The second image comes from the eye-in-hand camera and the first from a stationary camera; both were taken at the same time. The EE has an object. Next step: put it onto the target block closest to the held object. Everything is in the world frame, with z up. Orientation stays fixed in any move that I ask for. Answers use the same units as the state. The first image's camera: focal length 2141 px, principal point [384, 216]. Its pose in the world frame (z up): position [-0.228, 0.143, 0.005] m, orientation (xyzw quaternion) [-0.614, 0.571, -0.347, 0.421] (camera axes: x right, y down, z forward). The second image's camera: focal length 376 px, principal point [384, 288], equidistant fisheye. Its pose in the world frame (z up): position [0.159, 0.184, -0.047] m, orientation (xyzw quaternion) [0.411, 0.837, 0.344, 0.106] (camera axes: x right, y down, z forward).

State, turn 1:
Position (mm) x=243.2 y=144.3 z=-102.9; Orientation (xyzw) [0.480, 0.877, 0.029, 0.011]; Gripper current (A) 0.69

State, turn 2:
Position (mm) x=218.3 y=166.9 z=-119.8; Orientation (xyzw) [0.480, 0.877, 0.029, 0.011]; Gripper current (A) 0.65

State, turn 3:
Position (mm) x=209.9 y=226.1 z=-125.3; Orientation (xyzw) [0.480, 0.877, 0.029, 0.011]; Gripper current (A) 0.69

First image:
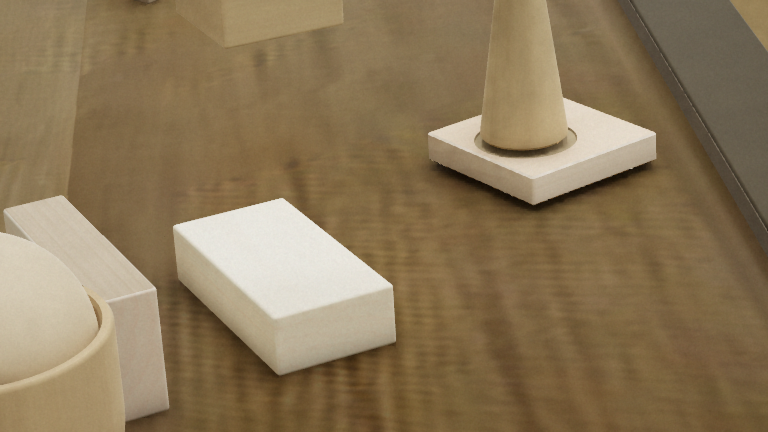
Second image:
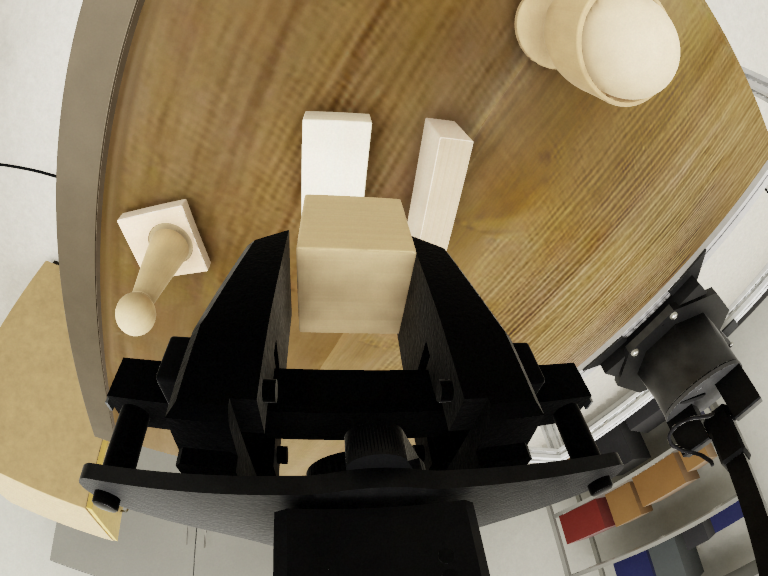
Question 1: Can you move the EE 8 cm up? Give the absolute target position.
x=209.9 y=226.1 z=-45.3
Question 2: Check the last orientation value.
[0.480, 0.877, 0.029, 0.011]
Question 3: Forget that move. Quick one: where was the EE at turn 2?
x=218.3 y=166.9 z=-119.8
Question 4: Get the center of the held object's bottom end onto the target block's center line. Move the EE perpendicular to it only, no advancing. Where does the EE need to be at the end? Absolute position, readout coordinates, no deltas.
x=222.3 y=228.5 z=-125.3
